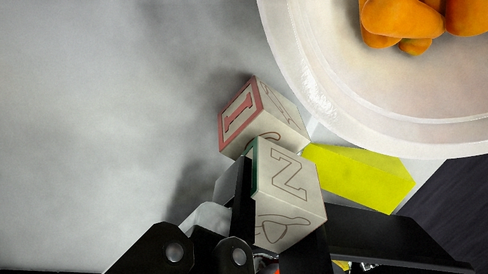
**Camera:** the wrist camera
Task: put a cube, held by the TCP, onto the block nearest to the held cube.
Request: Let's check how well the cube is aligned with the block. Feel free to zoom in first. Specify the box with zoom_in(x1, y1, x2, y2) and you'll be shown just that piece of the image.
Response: zoom_in(200, 84, 390, 274)
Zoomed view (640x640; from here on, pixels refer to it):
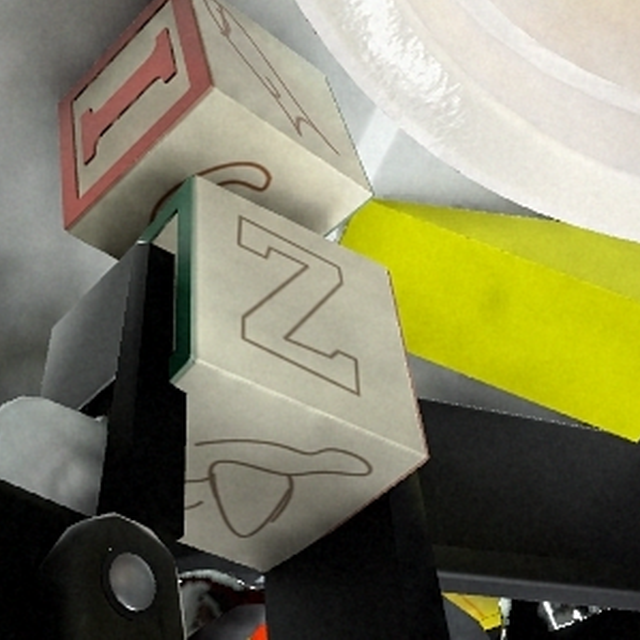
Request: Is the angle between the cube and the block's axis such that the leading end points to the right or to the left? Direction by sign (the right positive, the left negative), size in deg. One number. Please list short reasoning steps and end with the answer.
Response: Leading end at [230, 290]
20 mm back along its center line: [234, 410]
If it were straight, that would be at [256, 411]
The difference has a component of 21.5 px to the left
At about 8.4 px/mm, that's 21.5 / 8.4 = 2.6 mm
Its rear end leans asin(2.6 / 20) = 7° that way, so its leading end points to the right
So: 7
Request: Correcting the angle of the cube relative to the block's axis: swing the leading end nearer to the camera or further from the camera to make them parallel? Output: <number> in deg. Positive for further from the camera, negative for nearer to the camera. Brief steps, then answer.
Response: If it were straight, the cube would be seen about 47° from end-on
It's seen about 46° from end-on
Its rear end leans 47 - 46 = 1° nearer to the camera, so its leading end points further from the camera
So: -1
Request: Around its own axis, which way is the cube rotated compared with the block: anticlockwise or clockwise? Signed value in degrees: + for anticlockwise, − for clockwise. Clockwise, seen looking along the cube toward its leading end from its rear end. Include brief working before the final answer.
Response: Across its leading end, its midline runs from [131, 246] to [322, 331]
Matched to the block, that would run from [143, 234] to [309, 341]
So it's rolled about 10° anticlockwise
So: 10
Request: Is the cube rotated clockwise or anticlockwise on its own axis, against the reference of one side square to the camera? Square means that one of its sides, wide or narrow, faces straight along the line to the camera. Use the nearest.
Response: Clockwise
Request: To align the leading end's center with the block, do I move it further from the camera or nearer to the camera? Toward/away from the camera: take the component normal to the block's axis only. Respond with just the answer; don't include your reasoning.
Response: Nearer
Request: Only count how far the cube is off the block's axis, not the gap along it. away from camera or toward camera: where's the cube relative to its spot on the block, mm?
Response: away from camera, 8.3 mm
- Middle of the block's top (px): [220, 214]
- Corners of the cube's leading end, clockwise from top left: [192, 171], [390, 267], [261, 388], [78, 311]
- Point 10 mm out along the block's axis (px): [232, 267]
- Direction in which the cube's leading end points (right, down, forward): [0.04, -0.63, 0.77]
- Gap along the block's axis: 6.1 mm
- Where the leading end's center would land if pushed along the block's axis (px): [223, 258]
